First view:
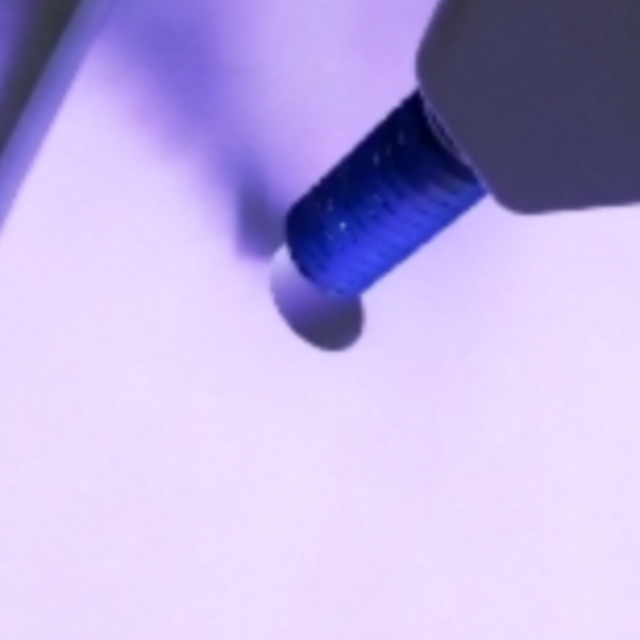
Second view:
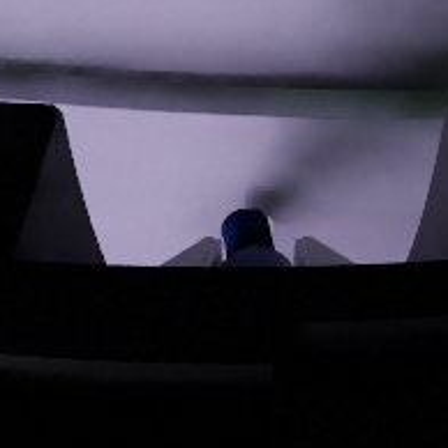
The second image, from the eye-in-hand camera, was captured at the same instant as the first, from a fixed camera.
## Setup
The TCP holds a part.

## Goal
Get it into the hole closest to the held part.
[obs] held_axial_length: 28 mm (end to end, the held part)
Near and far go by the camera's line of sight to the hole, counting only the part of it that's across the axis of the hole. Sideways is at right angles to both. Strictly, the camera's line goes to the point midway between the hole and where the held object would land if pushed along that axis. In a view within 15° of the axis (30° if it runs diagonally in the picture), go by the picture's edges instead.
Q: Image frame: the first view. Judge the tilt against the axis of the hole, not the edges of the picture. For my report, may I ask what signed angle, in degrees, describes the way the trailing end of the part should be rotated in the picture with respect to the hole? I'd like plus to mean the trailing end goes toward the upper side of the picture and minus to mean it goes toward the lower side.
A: -3°
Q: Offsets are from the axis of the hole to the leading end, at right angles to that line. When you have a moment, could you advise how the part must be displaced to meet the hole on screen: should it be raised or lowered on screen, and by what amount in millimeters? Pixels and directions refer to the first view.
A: Lowered, 2.3 mm
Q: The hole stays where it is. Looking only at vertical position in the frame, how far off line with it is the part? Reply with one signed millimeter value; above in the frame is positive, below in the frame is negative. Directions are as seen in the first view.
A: +2.3 mm
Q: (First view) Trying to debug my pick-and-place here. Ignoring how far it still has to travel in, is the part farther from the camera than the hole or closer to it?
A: Closer
